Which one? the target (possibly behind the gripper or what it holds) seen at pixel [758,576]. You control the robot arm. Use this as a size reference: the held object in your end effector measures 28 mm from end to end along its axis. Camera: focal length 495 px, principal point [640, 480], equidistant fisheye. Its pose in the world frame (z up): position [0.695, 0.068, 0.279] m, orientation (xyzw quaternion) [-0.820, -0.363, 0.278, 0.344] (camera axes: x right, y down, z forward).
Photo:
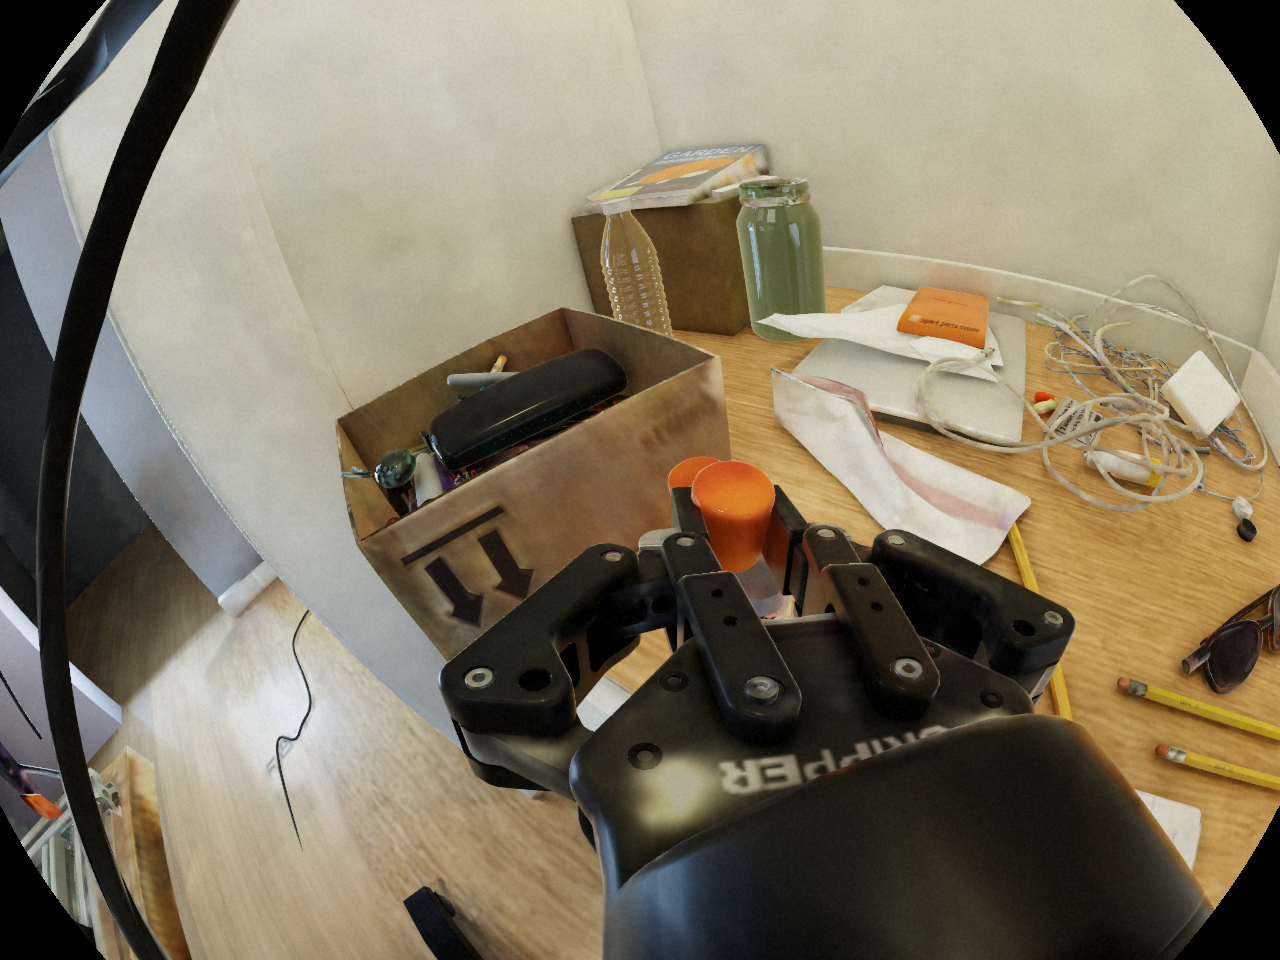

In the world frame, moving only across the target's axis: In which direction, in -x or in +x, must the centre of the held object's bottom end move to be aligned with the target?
+x
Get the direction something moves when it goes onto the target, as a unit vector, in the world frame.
[0.00, 0.00, -1.00]
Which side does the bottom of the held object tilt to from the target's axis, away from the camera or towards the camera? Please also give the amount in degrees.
4.1° away
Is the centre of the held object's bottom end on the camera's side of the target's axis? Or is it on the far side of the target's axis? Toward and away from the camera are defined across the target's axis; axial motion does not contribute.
far side
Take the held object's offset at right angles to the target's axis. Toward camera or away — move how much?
2 mm toward the camera.
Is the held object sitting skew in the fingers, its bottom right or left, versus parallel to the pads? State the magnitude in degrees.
0.5° right
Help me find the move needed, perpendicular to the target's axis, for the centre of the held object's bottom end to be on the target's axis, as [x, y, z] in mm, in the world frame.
[8.7, 6.8, 0.0]
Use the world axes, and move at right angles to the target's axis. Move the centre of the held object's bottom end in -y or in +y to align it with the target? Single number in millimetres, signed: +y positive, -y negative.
+7
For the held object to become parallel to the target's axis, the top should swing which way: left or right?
left
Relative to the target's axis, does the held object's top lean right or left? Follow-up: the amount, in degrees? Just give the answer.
11.2° right
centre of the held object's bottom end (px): [725, 543]
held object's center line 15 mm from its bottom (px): [730, 514]
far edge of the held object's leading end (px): [724, 515]
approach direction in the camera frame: [0.21, 0.77, 0.61]
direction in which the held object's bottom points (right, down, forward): [0.02, 0.73, 0.69]
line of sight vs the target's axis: 39.1°
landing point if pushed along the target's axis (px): [729, 574]
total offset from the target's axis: 11 mm
